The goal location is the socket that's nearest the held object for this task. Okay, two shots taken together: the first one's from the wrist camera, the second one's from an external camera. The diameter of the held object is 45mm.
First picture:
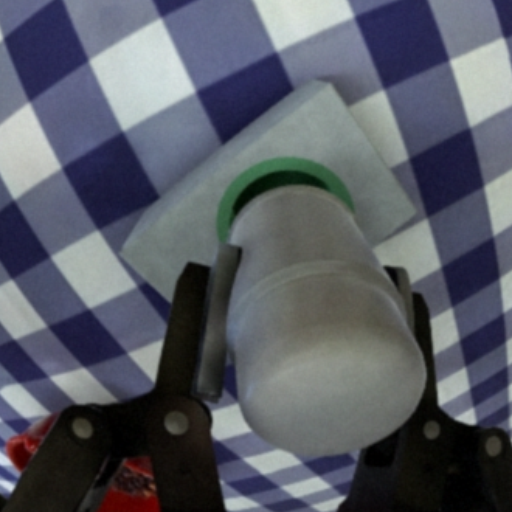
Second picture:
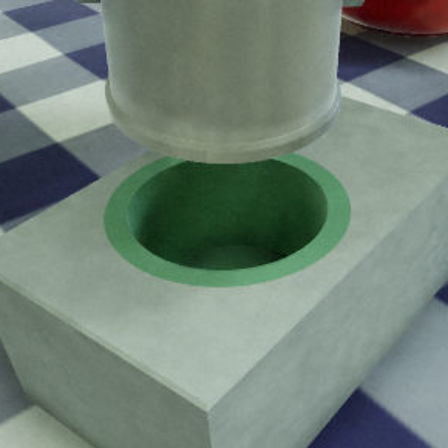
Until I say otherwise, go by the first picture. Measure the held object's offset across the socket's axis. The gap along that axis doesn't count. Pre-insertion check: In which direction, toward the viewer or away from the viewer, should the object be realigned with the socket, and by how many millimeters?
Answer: Away from the viewer, 3 mm
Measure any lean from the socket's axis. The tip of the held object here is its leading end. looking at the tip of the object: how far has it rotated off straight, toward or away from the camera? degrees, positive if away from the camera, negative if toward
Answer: +5°
